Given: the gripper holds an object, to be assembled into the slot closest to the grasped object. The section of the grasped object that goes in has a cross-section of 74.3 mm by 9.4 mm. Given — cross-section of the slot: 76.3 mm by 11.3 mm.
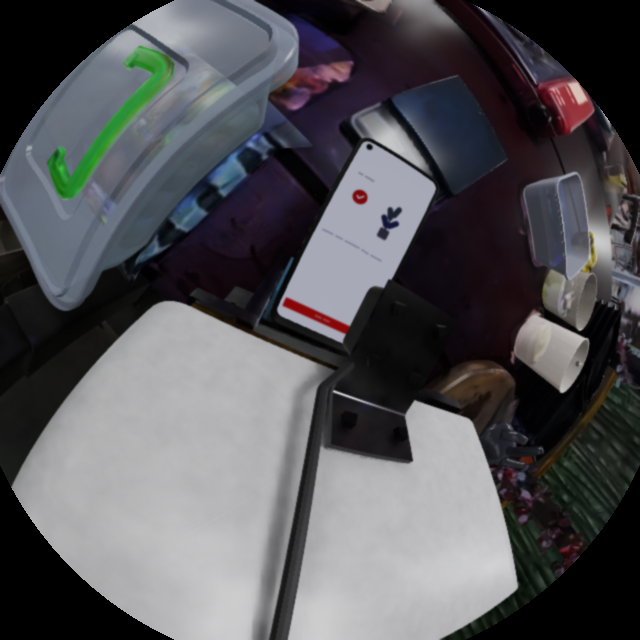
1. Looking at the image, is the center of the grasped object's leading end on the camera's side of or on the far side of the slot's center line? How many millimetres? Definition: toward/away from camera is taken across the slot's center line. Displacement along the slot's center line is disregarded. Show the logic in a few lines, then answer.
Leading end at (311, 337), slot at (285, 330)
Gap along the axis ≈ 5.7 mm
Pushed straight in, it lands at (308, 343)
Its miss has a component of 2.4 px towards the camera
Scale that way ≈ 0.46 px/mm
Offset = 2.4 / 0.46 = 5.2 mm
So: Camera's side, 5.2 mm

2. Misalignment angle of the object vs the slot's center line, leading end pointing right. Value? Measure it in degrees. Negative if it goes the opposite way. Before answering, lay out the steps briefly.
Leading end at (311, 337)
50 mm back along its center line: (340, 280)
If it were straight, that would be at (339, 280)
The difference has a component of 1.1 px right
At about 1.36 px/mm, that's 1.1 / 1.36 = 0.8 mm
Its tail end leans asin(0.8 / 50) = 1° that way, so its leading end points left
So: -1

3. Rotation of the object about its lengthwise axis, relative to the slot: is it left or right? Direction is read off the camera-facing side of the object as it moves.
Left

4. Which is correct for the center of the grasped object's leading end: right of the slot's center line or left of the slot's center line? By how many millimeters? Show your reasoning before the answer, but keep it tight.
Leading end at (311, 337), slot at (285, 330)
Gap along the axis ≈ 5.7 mm
Pushed straight in, it lands at (308, 343)
Its miss has a component of 26.0 px right
Scale that way ≈ 1.25 px/mm
Offset = 26.0 / 1.25 = 20.8 mm
So: Right, 20.8 mm
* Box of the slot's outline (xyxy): [240, 311, 328, 349]
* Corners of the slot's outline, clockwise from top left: (242, 311), (326, 343), (328, 349), (240, 315)
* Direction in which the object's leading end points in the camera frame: [-0.45, 0.86, 0.23]
